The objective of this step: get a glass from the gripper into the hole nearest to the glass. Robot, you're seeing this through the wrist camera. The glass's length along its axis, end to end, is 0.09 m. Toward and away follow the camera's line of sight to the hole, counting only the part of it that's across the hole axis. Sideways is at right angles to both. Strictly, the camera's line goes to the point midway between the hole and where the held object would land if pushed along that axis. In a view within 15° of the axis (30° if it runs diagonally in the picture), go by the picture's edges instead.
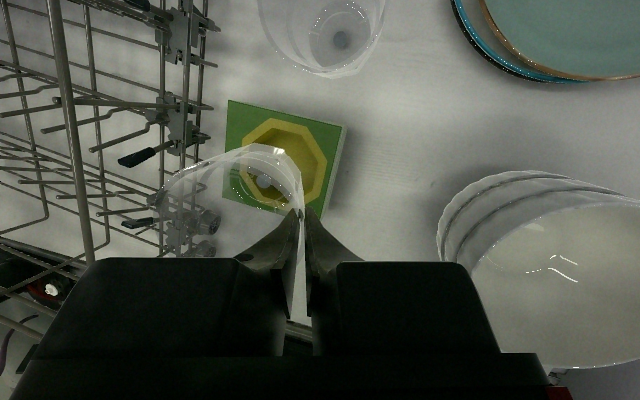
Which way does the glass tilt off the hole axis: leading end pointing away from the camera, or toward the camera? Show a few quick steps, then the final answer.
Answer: Leading end at (265, 179)
50 mm back along its center line: (250, 203)
If it were straight, that would be at (234, 195)
The difference has a component of 8.8 px toward the camera
At about 1.19 px/mm, that's 8.8 / 1.19 = 7.4 mm
Its rear end leans asin(7.4 / 50) = 9° that way, so its leading end points away from the camera
Answer: away
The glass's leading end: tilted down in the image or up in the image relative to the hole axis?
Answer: up
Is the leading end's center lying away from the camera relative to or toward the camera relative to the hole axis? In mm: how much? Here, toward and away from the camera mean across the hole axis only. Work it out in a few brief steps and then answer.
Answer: Leading end at (265, 179), hole at (281, 167)
Gap along the axis ≈ 18.2 mm
Pushed straight in, it lands at (273, 174)
Its miss has a component of 10.1 px away from the camera
Scale that way ≈ 0.94 px/mm
Offset = 10.1 / 0.94 = 10.7 mm
Answer: 10.7 mm away
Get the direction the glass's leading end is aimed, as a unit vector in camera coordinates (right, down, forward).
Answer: [-0.01, -0.43, 0.90]
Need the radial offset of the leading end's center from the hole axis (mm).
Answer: 11.1
